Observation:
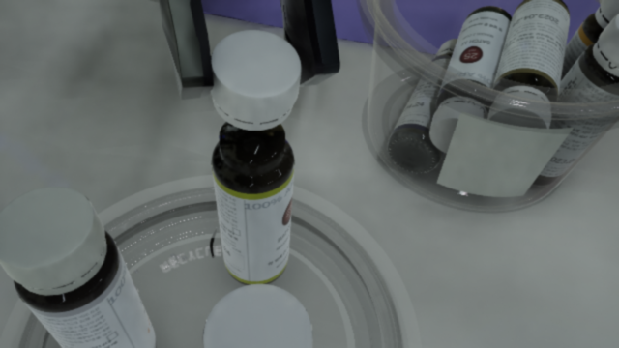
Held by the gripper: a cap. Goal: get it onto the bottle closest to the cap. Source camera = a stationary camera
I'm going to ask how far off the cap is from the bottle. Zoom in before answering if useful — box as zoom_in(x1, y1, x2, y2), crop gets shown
zoom_in(180, 0, 340, 160)
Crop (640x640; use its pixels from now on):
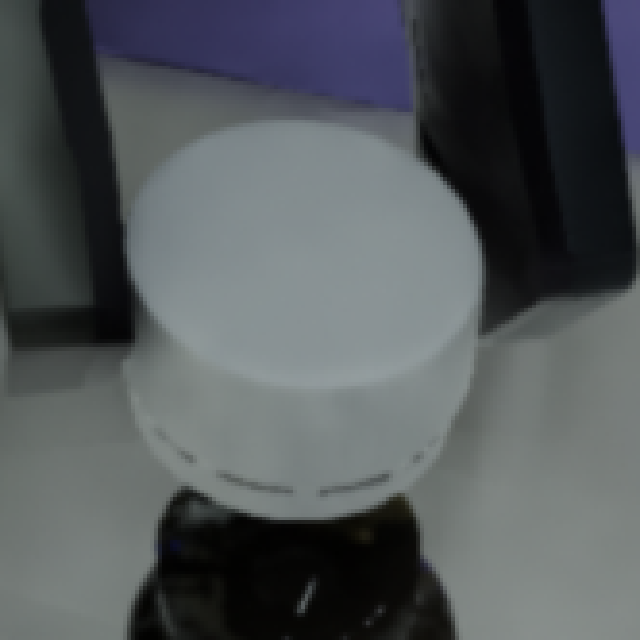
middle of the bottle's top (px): (289, 539)
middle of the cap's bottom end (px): (292, 390)
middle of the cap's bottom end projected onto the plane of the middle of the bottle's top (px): (296, 536)
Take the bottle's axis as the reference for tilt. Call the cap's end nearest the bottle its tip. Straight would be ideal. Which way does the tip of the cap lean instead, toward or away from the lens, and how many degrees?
Away from the lens, 9°
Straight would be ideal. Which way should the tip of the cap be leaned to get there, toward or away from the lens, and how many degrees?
Toward the lens, 9°
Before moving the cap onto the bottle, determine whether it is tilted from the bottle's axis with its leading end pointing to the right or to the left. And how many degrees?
4 deg left
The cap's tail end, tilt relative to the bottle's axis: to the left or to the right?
right
